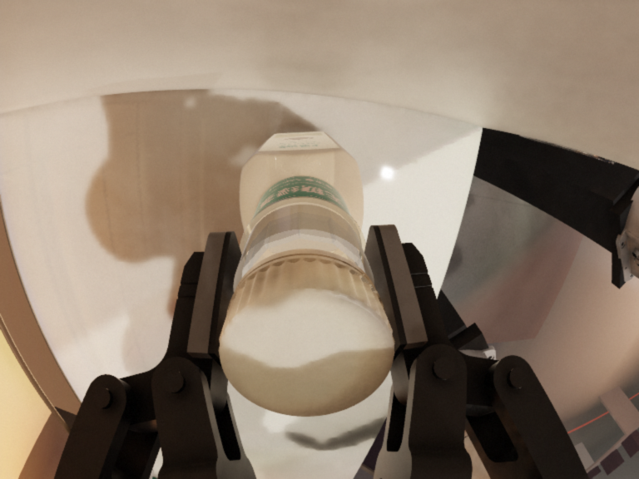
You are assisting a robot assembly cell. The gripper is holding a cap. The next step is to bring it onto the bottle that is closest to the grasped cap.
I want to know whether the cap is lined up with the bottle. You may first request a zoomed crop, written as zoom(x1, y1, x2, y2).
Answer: zoom(190, 190, 410, 410)
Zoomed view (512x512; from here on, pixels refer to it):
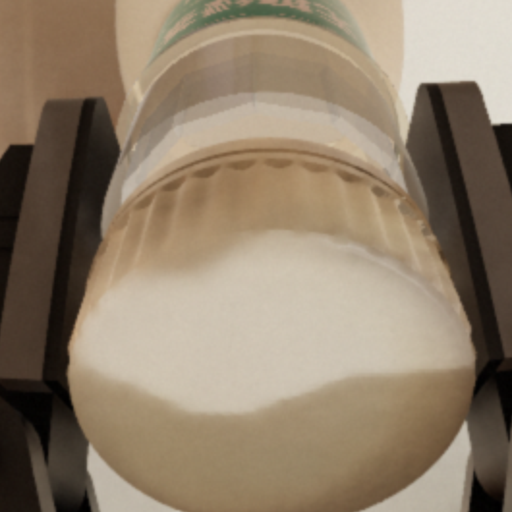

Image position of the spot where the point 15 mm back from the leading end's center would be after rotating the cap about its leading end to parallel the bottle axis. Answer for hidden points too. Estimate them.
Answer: (274, 391)

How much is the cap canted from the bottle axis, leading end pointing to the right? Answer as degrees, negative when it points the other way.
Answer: 0

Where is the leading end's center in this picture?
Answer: (270, 299)

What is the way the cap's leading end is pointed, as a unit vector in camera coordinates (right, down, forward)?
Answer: [-0.06, -0.33, 0.94]

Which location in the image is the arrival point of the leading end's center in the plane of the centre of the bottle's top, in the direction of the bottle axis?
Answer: (269, 281)

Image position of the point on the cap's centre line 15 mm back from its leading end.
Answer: (272, 382)

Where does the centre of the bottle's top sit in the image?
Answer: (266, 241)

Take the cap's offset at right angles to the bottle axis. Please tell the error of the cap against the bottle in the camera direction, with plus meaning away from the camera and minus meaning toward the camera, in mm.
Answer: +6 mm

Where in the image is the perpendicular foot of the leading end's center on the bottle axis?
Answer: (267, 259)

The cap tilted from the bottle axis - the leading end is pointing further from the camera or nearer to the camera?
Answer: further

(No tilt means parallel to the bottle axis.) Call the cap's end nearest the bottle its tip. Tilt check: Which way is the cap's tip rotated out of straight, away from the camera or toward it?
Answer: The tip is rotated 5° away from the camera.
